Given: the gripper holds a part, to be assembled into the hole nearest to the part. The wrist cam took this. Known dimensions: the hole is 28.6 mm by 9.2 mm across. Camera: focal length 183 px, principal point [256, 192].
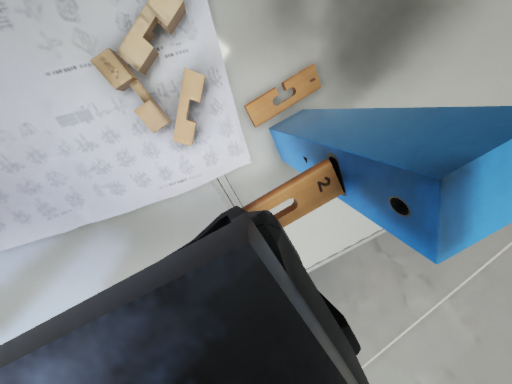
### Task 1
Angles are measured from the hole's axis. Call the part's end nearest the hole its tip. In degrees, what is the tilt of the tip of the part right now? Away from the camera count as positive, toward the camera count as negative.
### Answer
-4.9°
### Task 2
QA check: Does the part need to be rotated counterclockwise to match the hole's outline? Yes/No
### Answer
No
